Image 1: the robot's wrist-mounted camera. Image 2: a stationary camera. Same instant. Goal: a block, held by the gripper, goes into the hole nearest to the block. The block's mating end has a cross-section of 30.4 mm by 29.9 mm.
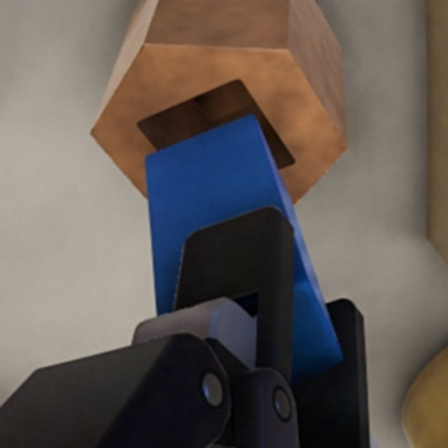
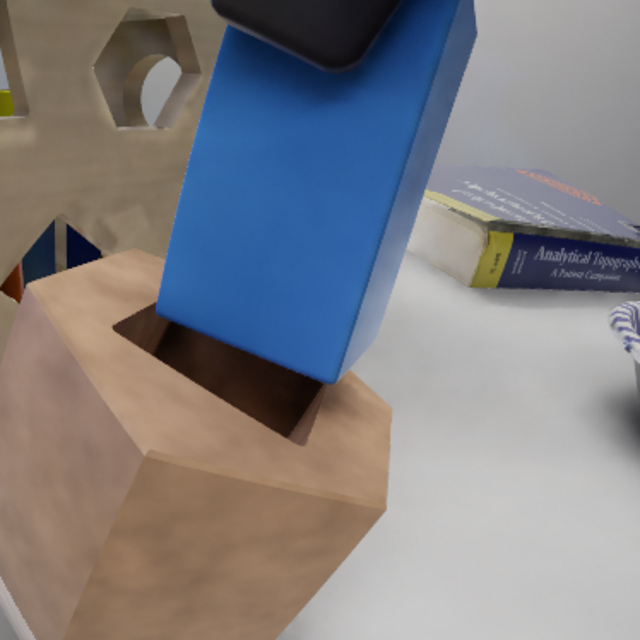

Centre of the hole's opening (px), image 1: (216, 143)
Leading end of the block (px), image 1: (218, 176)
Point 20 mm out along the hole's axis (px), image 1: (208, 198)
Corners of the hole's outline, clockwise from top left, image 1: (133, 122), (239, 77), (298, 163), (196, 199)
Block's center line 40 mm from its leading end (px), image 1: (240, 285)
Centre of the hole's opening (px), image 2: (235, 353)
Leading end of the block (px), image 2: (275, 329)
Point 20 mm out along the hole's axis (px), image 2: (299, 244)
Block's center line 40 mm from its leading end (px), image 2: (347, 92)
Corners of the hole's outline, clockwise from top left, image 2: (108, 327), (188, 284), (332, 373), (304, 450)
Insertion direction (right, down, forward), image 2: [-0.52, 0.78, 0.35]
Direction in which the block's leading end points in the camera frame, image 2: [-0.30, 0.88, 0.36]
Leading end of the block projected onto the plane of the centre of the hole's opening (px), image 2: (262, 350)
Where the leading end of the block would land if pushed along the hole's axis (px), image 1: (220, 164)
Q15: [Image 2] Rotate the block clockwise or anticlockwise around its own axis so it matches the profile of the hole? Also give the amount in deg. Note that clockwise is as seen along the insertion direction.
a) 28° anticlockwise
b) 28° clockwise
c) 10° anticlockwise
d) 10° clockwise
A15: c
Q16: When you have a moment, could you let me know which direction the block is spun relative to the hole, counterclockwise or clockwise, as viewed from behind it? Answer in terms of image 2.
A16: Clockwise
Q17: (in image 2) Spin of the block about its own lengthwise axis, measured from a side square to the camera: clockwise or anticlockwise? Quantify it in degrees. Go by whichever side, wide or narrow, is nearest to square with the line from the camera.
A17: Clockwise, 18°
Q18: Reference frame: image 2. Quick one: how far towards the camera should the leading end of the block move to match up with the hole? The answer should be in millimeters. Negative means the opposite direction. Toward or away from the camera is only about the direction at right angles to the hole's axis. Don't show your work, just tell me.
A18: +6.8
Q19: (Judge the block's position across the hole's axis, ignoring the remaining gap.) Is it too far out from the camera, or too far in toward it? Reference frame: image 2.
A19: Too far out from the camera, 6.8 mm.
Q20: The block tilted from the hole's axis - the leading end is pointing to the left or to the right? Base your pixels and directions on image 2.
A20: Right
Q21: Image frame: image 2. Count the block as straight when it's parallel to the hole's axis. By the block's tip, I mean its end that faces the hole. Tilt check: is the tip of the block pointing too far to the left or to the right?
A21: right
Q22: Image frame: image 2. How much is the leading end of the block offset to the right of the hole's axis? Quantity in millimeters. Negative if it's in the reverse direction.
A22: +3.6
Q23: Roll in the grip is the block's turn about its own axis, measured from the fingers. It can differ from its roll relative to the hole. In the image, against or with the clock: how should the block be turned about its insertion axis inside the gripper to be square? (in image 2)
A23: against the clock
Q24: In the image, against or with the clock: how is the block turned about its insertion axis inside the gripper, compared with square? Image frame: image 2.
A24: with the clock
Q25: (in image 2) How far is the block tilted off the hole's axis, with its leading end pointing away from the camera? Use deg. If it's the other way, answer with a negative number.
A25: -1
